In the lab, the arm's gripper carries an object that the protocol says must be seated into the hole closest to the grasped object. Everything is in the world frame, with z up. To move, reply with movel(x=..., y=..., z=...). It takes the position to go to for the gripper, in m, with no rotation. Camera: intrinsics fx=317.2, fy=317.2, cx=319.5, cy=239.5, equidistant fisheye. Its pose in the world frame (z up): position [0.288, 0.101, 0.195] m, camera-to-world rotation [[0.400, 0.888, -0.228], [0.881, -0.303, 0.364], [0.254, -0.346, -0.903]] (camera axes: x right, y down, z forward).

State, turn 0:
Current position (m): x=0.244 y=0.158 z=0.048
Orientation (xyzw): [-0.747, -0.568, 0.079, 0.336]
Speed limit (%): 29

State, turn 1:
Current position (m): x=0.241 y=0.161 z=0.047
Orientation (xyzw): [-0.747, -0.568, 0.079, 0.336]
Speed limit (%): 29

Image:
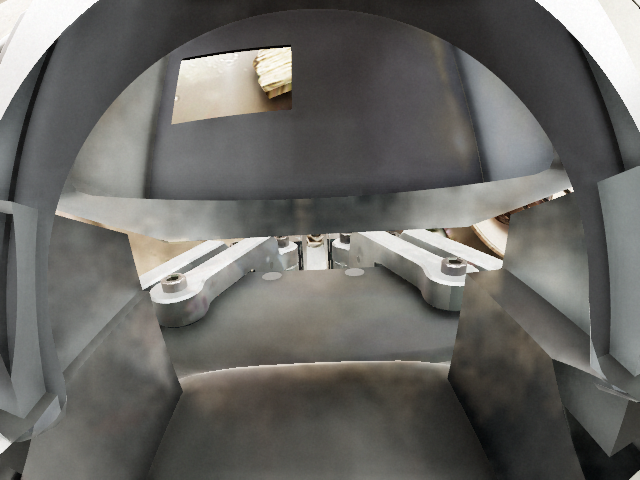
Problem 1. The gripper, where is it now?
x=0.241 y=0.161 z=0.047
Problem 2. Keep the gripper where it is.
movel(x=0.241, y=0.161, z=0.047)
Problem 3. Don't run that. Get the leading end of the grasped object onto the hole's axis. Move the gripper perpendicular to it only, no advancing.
movel(x=0.244, y=0.164, z=0.047)
